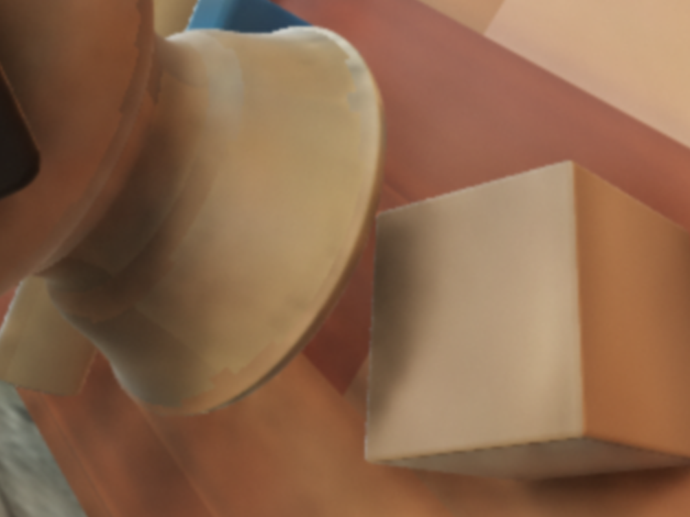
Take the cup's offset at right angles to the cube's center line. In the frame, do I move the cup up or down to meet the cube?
down

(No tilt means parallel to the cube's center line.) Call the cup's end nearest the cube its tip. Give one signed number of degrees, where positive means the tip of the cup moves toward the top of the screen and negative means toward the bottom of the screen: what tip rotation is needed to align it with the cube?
2.9

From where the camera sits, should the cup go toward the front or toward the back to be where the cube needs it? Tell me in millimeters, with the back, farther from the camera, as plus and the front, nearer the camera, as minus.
-15.3 mm

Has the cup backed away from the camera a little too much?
Yes

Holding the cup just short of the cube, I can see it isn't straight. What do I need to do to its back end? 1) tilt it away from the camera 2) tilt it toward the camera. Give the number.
2

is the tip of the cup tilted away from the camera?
no

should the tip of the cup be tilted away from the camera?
yes
